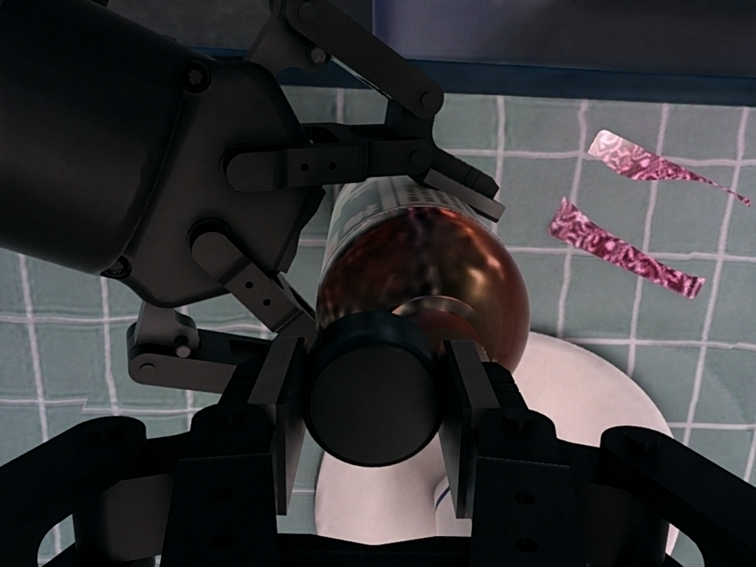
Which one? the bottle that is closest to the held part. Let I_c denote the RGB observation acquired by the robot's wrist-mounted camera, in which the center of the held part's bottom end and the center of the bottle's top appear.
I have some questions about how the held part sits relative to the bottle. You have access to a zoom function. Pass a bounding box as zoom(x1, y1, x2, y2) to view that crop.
zoom(190, 207, 550, 567)
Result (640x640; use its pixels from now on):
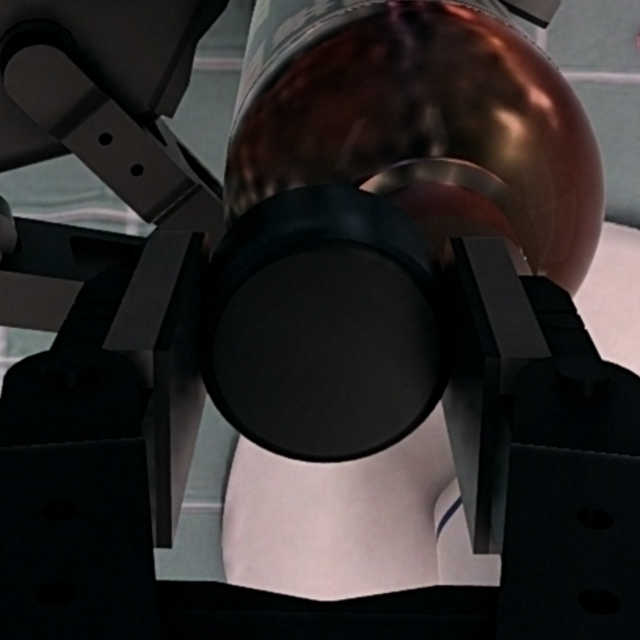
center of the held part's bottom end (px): (325, 296)
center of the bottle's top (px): (442, 304)
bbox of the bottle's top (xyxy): [347, 215, 537, 391]
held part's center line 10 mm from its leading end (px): (325, 330)
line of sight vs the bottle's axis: 25 degrees
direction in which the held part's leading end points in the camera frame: [-0.01, -0.30, 0.96]
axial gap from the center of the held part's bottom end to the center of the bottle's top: 4.0 mm
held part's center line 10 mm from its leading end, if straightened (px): (327, 329)
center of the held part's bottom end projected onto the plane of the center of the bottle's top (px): (324, 283)
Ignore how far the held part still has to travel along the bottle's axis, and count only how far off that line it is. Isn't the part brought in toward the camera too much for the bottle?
Yes
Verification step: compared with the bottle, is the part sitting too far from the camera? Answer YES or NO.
NO
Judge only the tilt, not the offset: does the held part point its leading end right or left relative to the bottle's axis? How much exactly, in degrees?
1 degree right
